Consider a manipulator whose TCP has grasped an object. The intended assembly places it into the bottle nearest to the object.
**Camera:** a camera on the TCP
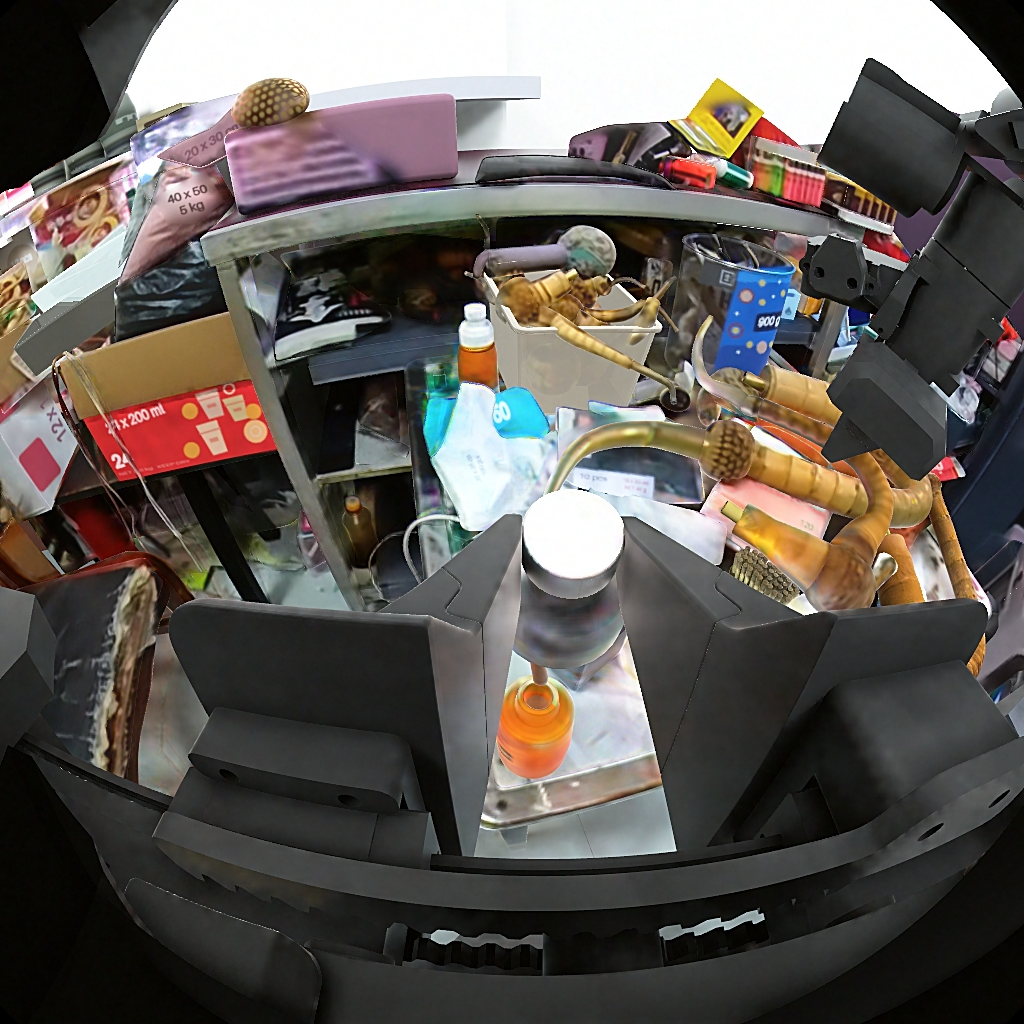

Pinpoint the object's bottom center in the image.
(540, 679)

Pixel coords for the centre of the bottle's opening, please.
(538, 695)

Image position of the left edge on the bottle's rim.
(523, 694)

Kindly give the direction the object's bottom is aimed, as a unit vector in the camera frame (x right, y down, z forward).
[0.01, 0.56, 0.83]

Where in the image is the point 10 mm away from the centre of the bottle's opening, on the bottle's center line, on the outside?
(539, 688)

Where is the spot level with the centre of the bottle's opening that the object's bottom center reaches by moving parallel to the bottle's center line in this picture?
(537, 700)

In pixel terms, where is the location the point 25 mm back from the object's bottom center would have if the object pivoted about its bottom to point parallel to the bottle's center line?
(543, 655)

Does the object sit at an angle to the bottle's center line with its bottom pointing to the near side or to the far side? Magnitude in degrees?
9° to the far side

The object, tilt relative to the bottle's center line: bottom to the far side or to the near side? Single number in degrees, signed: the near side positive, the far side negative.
-9

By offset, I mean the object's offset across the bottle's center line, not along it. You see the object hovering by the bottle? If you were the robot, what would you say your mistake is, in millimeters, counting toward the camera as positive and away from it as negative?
+2.6 mm

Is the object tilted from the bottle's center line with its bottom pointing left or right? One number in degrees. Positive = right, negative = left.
-1

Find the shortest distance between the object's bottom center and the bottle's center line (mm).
2.6
